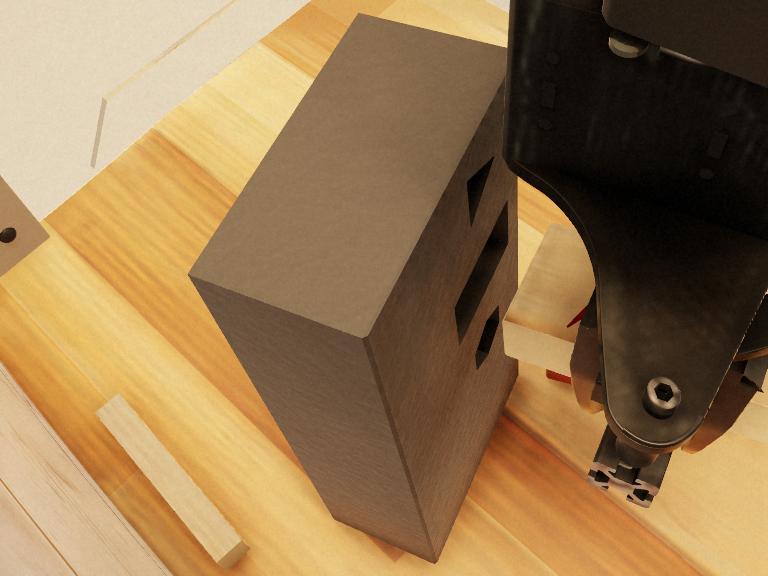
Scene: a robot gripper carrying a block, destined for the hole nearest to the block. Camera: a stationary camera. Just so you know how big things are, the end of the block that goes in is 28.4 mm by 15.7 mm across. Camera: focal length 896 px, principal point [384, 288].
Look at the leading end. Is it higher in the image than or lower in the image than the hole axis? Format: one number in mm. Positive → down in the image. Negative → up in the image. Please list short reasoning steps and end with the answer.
Leading end at [526, 287], hole at [483, 273]
Gap along the axis ≈ 10.5 mm
Pushed straight in, it lands at [483, 273]
Its miss has a component of 0.6 px down in the image
Scale that way ≈ 4.34 px/mm
Offset = 0.6 / 4.34 = 0.1 mm
=> 0.1
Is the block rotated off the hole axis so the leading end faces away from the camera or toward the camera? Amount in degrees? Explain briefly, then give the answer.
Leading end at [526, 287]
10 mm back along its center line: [568, 300]
If it were straight, that would be at [568, 301]
The difference has a component of 0.4 px toward the camera
At about 0.6 px/mm, that's 0.4 / 0.6 = 0.7 mm
Its back end leans asin(0.7 / 10) = 4° that way, so its leading end points away from the camera
=> 4° away
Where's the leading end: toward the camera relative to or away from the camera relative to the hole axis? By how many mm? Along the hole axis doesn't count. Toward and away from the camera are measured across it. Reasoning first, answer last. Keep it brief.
Leading end at [526, 287], hole at [483, 273]
Gap along the axis ≈ 10.5 mm
Pushed straight in, it lands at [483, 273]
Its miss has a component of 0.1 px toward the camera
Scale that way ≈ 0.99 px/mm
Offset = 0.1 / 0.99 = 0.1 mm
=> 0.1 mm toward
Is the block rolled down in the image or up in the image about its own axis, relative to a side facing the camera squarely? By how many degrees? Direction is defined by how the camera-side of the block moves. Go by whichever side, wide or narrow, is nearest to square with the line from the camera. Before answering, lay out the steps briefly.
Across its leading end, its midline runs from [501, 337] to [549, 241]
Square to the camera, that would run from [507, 346] to [545, 228]
So it's rolled about 31° up in the image
=> 31° up
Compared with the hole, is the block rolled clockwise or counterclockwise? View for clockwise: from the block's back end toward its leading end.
Clockwise
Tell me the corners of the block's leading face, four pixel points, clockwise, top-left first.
[548, 220], [549, 260], [504, 355], [499, 319]
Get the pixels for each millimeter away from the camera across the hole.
1.0
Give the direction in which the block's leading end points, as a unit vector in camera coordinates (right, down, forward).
[-0.88, -0.29, 0.38]
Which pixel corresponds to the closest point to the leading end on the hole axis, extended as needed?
[526, 287]
